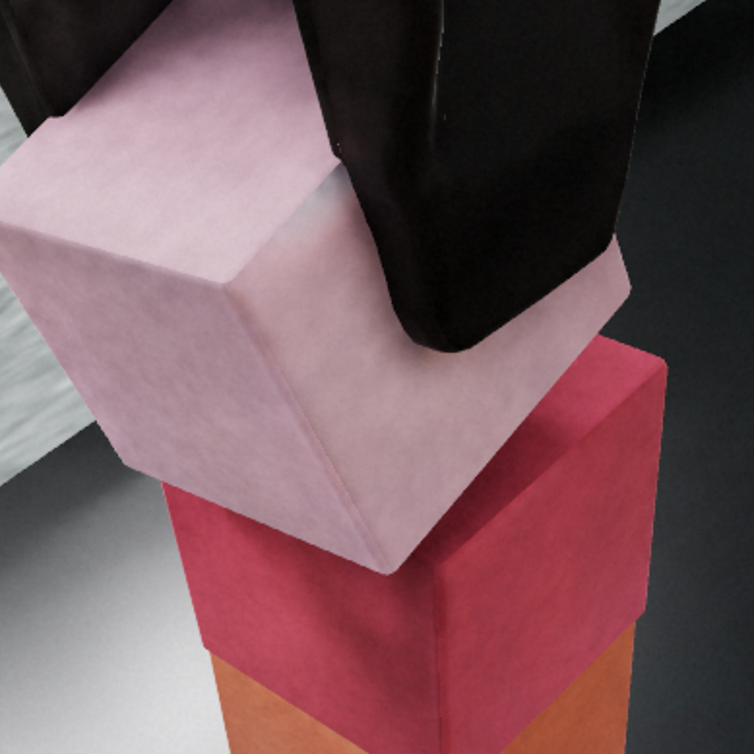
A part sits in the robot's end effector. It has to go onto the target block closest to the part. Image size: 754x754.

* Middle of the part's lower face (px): [364, 385]
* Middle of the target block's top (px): [399, 390]
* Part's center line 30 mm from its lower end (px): [235, 126]
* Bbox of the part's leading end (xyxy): [123, 226, 639, 584]
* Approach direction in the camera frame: [0.21, 0.69, 0.69]
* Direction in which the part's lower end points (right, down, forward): [0.47, 0.59, 0.66]
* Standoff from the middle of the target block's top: 6.3 mm
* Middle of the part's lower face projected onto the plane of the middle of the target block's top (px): [369, 438]
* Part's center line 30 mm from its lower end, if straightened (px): [334, 84]

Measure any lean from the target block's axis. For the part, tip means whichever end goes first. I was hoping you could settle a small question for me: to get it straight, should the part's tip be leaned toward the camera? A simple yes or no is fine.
Yes

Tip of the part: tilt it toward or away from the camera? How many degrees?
Toward, 4°

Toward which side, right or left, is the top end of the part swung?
left

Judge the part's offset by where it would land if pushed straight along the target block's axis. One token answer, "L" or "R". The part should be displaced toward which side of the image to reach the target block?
R

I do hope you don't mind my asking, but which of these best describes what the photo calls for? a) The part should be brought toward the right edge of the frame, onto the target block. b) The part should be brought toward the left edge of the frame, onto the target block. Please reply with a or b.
a

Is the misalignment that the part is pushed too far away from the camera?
No

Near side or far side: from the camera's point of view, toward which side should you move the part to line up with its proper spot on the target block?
Far side
